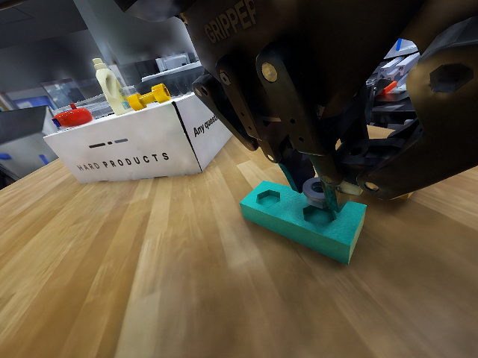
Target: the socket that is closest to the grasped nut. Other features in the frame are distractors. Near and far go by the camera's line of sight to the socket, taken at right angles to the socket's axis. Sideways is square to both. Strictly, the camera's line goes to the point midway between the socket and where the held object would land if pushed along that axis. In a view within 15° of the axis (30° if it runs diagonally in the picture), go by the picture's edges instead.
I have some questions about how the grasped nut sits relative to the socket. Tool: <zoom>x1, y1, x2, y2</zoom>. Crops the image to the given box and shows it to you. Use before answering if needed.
<zoom>280, 150, 380, 250</zoom>
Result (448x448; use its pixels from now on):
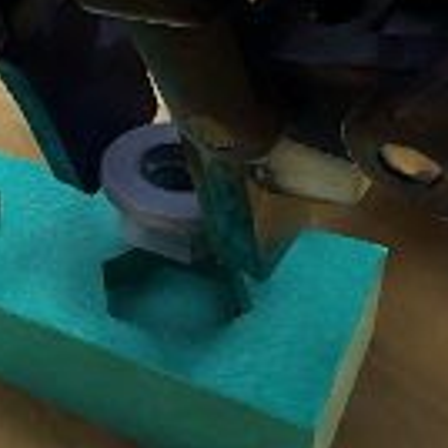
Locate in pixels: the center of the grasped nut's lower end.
[176, 219]
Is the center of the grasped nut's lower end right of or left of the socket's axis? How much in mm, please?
Right, 0.6 mm
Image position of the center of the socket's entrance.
[173, 285]
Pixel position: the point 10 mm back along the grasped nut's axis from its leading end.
[178, 174]
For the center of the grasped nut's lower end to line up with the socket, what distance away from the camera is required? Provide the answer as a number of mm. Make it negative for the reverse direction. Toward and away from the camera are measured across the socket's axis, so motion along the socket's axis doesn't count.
-8.0
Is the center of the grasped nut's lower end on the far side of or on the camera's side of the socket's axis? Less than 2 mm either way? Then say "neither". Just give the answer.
Far side
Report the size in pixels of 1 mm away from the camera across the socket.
4.2
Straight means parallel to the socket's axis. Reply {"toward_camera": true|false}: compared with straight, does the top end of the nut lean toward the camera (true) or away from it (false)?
{"toward_camera": true}
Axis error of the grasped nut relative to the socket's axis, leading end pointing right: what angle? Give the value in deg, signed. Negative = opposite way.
-2
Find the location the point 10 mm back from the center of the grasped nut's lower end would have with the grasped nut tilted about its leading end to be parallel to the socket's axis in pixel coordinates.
[176, 171]
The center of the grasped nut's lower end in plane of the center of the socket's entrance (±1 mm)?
No
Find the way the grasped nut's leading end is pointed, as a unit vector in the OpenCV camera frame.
[0.23, 0.79, 0.57]
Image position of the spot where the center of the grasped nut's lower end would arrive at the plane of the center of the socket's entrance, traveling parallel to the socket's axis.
[176, 253]
